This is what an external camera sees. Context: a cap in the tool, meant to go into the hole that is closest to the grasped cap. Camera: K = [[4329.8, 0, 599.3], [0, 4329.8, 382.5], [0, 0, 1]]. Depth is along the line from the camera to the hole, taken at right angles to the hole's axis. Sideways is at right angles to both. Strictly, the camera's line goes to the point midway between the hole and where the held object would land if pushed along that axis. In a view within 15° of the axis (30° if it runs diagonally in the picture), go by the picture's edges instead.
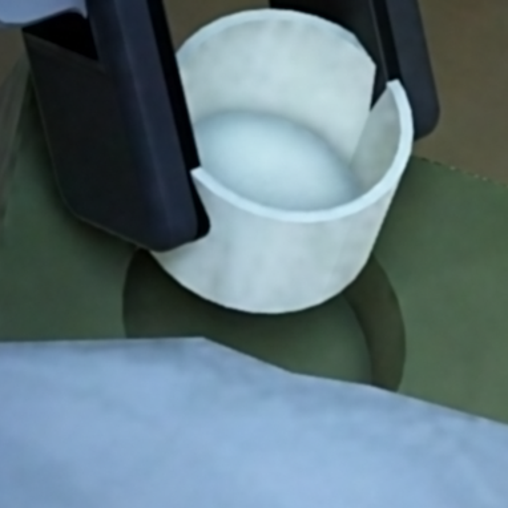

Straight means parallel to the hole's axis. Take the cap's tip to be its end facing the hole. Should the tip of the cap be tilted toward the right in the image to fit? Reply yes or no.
no

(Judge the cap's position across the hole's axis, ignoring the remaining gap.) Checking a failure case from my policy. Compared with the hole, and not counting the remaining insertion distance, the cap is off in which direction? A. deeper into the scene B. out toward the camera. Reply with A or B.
A

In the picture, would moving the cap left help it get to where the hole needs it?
No

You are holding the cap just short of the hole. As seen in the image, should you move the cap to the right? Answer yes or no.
Yes
